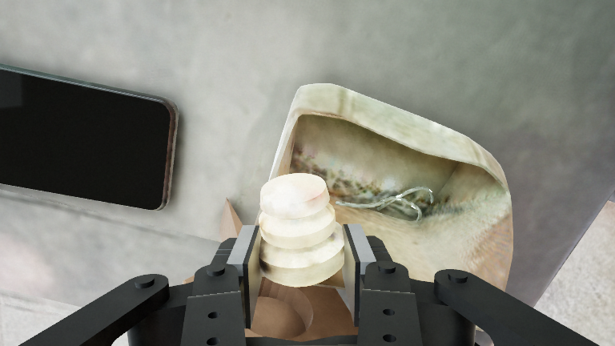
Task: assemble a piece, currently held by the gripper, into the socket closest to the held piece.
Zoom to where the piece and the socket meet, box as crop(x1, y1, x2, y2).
crop(120, 66, 400, 346)
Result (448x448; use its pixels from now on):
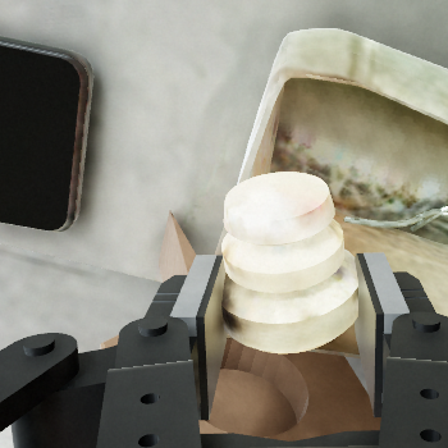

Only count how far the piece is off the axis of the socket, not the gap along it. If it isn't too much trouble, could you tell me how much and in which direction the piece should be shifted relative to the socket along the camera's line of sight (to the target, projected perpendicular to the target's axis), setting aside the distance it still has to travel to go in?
21 mm away from the camera

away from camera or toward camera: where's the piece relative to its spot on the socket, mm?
toward camera, 21 mm

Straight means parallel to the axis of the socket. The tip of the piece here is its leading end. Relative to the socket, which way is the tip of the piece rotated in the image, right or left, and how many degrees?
Right, 20 degrees

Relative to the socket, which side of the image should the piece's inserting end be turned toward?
Left

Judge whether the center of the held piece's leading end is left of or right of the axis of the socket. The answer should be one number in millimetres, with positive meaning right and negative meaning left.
7

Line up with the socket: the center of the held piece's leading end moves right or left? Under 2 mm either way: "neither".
left

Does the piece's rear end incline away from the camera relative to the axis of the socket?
no

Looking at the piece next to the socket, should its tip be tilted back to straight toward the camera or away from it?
Its tip should be tilted back toward the camera.

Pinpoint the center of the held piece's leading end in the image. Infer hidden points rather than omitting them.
[292, 316]

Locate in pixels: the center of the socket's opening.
[245, 384]

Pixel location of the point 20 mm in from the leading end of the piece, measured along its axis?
[283, 248]

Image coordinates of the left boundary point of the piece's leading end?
[233, 314]

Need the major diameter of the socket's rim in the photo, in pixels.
131

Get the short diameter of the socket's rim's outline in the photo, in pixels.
94

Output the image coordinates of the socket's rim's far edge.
[259, 343]

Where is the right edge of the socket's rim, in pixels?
[308, 404]

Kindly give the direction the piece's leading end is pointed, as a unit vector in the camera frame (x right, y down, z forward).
[0.10, 0.90, 0.42]

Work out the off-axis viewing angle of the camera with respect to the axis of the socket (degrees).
47

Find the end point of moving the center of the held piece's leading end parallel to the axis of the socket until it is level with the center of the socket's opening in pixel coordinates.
[250, 441]
